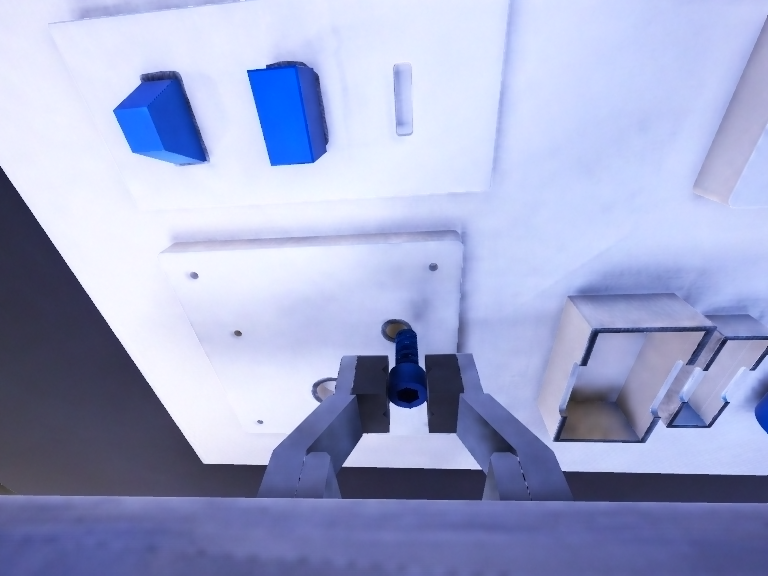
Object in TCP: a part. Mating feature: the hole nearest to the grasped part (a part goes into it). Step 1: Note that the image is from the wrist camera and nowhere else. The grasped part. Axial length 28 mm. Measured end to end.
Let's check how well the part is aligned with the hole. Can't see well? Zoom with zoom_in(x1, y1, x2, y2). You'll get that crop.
zoom_in(340, 290, 480, 430)
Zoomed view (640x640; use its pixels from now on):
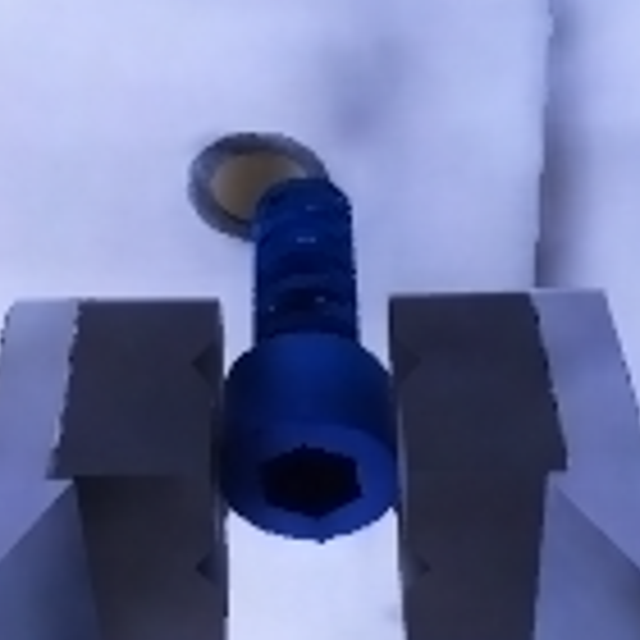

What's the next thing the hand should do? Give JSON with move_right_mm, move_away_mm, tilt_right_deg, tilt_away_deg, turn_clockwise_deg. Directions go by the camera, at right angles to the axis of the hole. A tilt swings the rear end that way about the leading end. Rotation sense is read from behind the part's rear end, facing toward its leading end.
{"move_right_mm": -3.6, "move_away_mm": 4.0, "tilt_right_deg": -1, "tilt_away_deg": 1, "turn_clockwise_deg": 0}
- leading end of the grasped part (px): (302,209)
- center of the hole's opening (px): (260,190)
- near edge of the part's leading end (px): (303,171)
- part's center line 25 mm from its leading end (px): (309,448)
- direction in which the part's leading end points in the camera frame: [0.04, -0.53, 0.85]
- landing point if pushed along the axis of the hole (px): (302,156)
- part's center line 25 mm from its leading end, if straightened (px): (302,450)
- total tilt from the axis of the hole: 1 degree
